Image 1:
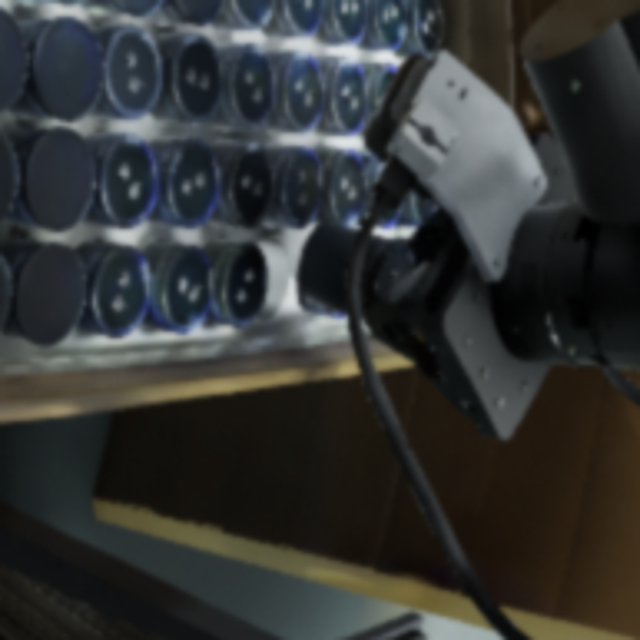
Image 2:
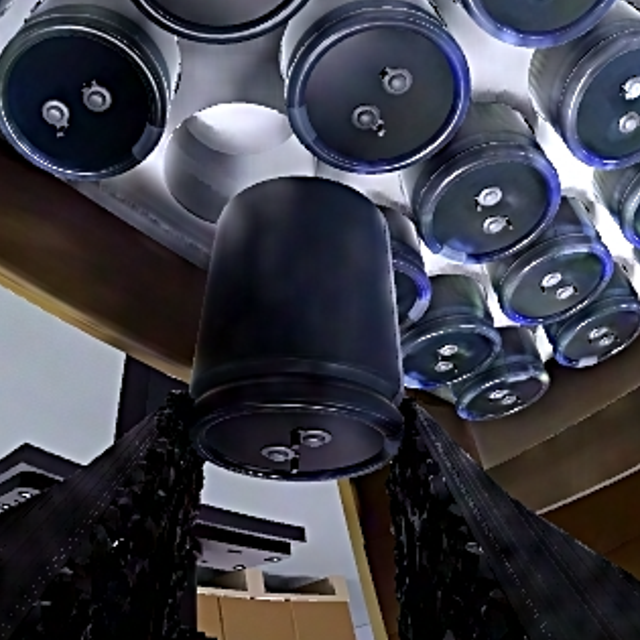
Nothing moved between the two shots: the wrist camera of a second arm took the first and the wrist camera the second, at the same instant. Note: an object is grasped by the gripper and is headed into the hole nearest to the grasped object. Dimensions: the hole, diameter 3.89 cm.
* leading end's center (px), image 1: [318, 261]
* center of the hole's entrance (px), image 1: [268, 278]
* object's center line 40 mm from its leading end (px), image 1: [379, 280]
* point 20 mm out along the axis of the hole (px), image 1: [298, 283]
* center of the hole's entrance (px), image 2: [239, 170]
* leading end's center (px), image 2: [302, 236]
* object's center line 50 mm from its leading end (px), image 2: [295, 450]
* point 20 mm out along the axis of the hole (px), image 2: [237, 223]
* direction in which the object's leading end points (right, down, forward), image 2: [-0.01, -0.67, 0.75]
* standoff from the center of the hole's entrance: 24.8 mm
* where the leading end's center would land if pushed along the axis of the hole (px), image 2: [296, 169]
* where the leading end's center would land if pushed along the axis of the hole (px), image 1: [281, 255]
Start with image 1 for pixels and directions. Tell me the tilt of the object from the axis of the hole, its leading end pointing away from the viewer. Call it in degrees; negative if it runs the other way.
1
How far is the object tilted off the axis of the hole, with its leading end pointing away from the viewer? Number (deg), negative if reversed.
1
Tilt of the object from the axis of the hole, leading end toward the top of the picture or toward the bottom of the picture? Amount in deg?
up, 6°
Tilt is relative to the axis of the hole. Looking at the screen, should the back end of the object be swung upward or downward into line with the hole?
upward
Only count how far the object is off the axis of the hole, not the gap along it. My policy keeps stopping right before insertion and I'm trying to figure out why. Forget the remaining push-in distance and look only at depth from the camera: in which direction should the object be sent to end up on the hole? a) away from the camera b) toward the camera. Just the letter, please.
b
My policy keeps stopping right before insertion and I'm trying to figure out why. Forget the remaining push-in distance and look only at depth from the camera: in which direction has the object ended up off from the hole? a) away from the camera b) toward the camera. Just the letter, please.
a
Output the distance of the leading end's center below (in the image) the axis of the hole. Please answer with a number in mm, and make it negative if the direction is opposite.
-11.5
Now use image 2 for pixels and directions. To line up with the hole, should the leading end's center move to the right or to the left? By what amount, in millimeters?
left, 14.7 mm
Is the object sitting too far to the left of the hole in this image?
No
